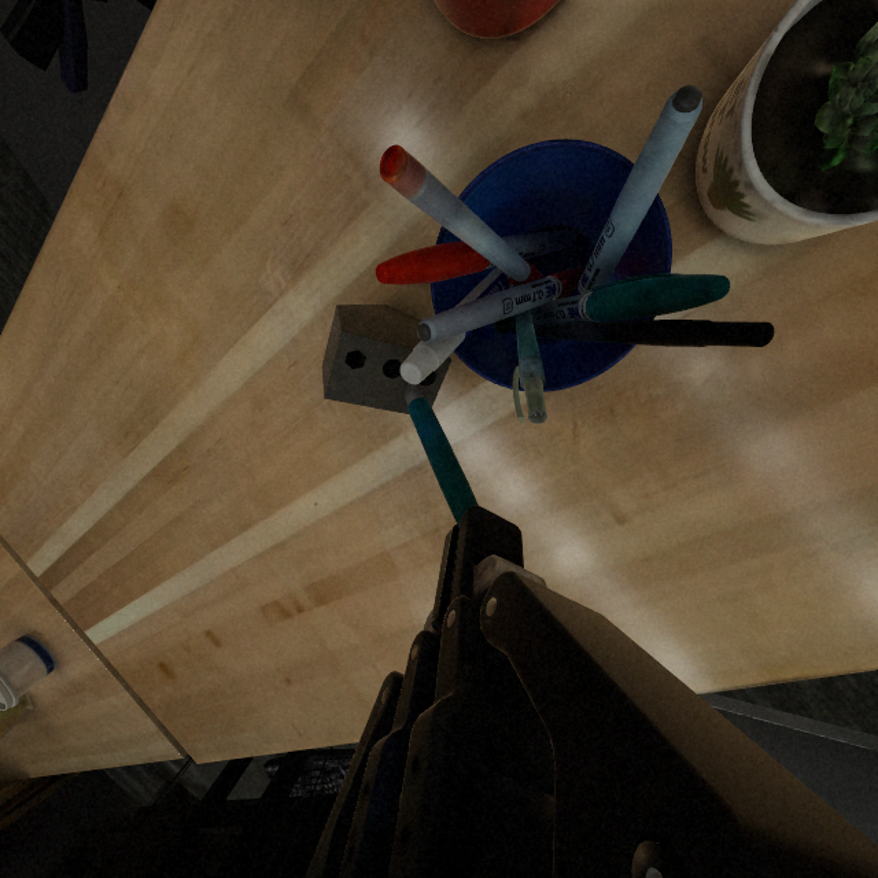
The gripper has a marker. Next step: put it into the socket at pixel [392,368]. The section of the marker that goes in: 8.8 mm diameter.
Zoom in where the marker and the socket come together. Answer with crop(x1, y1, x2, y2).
crop(360, 320, 500, 460)
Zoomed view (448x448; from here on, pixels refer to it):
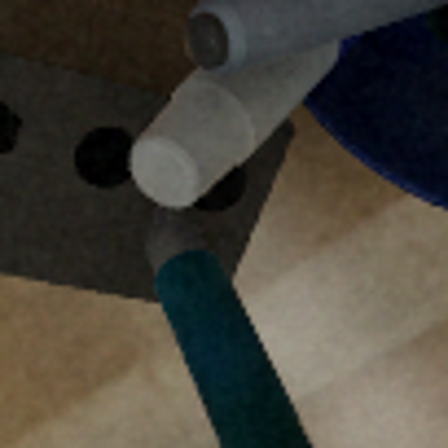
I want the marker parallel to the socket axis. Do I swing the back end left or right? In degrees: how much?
1° left
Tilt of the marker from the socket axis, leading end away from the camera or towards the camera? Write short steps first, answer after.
If it were straight, the marker would be seen about 31° from end-on
It's seen about 45° from end-on
Its back end leans 45 - 31 = 14° away from the camera, so its leading end points towards the camera
Answer: Towards
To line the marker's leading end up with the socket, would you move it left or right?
Left
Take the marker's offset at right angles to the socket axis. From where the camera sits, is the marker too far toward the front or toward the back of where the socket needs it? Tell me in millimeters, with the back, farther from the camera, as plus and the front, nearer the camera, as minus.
+5.7 mm
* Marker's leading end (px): [157, 208]
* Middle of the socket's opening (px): [107, 157]
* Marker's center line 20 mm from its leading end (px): [199, 300]
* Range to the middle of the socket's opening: 19.0 cm
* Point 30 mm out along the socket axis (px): [147, 255]
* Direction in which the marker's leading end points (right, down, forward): [-0.35, -0.74, 0.58]
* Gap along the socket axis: 10.5 mm
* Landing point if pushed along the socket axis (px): [143, 177]
